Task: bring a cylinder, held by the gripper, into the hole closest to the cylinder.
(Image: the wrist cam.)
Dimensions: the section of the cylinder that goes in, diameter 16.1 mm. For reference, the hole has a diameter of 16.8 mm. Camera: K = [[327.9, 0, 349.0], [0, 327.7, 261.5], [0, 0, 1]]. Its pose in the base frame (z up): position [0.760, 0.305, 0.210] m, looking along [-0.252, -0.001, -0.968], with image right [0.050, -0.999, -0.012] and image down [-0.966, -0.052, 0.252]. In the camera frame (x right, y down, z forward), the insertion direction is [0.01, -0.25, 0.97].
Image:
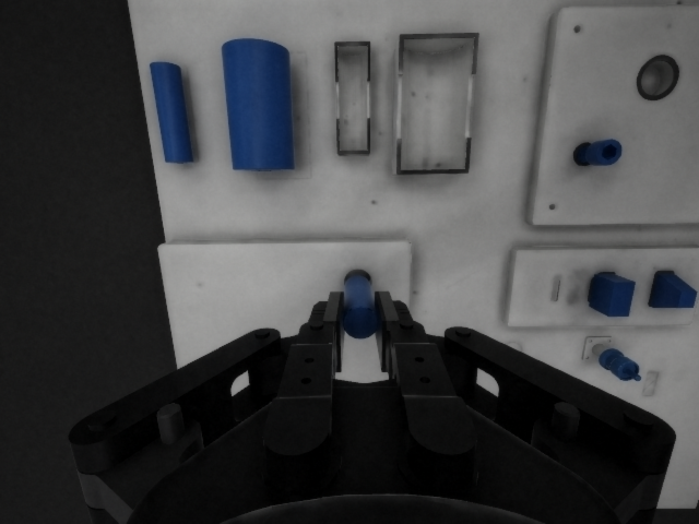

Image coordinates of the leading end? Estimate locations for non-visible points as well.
(357, 287)
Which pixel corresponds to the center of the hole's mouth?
(357, 282)
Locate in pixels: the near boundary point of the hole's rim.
(357, 269)
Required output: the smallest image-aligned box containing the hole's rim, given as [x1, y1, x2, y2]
[344, 269, 371, 295]
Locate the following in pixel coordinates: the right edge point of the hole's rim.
(371, 282)
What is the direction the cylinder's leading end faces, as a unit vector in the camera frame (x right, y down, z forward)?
[0.01, -0.24, 0.97]
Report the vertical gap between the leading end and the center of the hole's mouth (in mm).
3.0
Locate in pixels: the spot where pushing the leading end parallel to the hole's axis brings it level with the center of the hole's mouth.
(357, 286)
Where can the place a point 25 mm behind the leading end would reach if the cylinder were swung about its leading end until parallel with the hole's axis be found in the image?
(358, 303)
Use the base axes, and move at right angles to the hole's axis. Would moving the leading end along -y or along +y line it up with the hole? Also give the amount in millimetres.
0.1 mm -y
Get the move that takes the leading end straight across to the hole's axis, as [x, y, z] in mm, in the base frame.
[2.3, -0.1, 0.0]
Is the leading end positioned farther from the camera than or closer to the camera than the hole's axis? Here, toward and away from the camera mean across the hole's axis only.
farther
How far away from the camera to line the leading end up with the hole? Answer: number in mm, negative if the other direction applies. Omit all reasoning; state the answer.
-2.3
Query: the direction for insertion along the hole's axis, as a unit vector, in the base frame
[0.00, 0.00, -1.00]
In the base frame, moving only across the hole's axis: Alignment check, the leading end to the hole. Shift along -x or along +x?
+x
